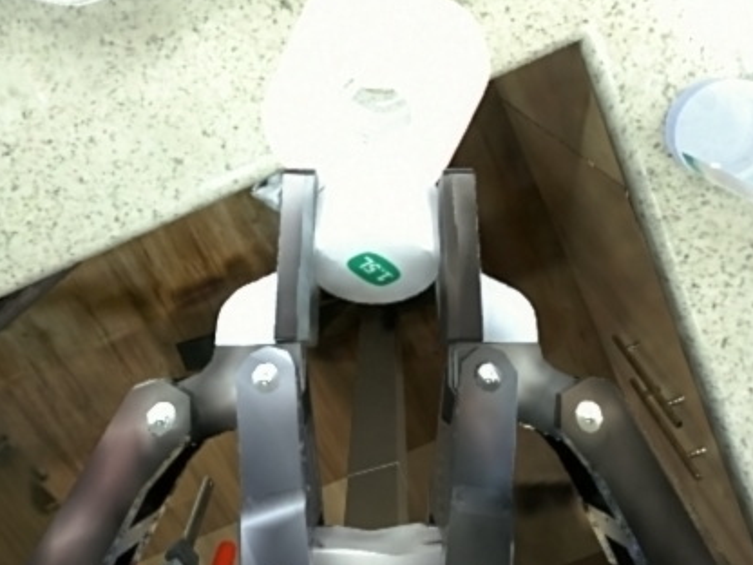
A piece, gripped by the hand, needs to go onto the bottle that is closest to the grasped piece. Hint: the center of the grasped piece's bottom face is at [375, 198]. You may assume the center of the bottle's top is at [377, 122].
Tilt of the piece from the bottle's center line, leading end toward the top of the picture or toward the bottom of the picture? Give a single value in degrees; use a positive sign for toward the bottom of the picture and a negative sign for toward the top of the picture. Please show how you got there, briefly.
Leading end at [375, 198]
20 mm back along its center line: [374, 264]
If it were straight, that would be at [375, 227]
The difference has a component of 40.7 px toward the bottom of the picture
At about 4.22 px/mm, that's 40.7 / 4.22 = 9.6 mm
Its back end leans asin(9.6 / 20) = 29° that way, so its leading end points toward the top of the picture
So: -29

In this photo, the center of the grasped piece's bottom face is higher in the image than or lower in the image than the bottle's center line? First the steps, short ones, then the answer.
Leading end at [375, 198], bottle at [377, 122]
Gap along the axis ≈ 23.0 mm
Pushed straight on, it lands at [376, 173]
Its miss has a component of 50.9 px toward the bottom of the picture
Scale that way ≈ 3.37 px/mm
Offset = 50.9 / 3.37 = 15.1 mm
So: Lower
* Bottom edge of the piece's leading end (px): [376, 238]
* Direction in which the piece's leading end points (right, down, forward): [-0.02, -0.66, 0.75]
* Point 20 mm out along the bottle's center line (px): [376, 137]
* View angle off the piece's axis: 47°
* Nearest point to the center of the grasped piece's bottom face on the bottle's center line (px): [376, 140]
